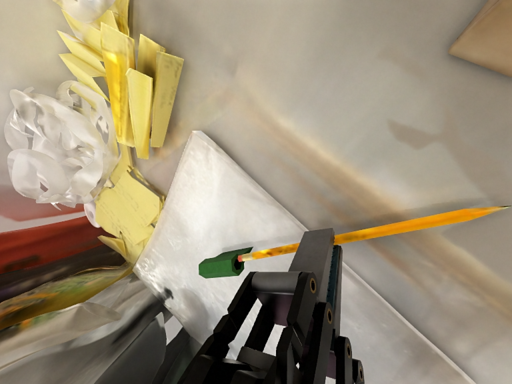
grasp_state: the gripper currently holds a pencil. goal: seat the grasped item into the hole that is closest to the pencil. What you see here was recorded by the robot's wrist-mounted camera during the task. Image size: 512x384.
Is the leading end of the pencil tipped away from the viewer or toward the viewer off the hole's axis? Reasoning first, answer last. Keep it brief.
Leading end at (238, 258)
50 mm back along its center line: (282, 250)
If it were straight, that would be at (280, 252)
The difference has a component of 2.8 px away from the viewer
At about 0.56 px/mm, that's 2.8 / 0.56 = 5.0 mm
Its back end leans asin(5.0 / 50) = 6° that way, so its leading end points toward the viewer
Answer: toward
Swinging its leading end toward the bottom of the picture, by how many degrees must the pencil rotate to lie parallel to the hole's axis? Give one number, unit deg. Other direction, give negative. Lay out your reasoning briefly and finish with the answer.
Leading end at (238, 258)
50 mm back along its center line: (282, 250)
If it were straight, that would be at (280, 252)
The difference has a component of 1.9 px toward the top of the picture
At about 1.18 px/mm, that's 1.9 / 1.18 = 1.6 mm
Its back end leans asin(1.6 / 50) = 2° that way, so its leading end points toward the bottom of the picture
Answer: -2
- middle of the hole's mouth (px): (237, 264)
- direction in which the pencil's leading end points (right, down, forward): [-0.83, 0.32, 0.45]
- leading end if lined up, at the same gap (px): (239, 264)
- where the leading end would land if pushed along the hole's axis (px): (237, 259)
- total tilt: 6°
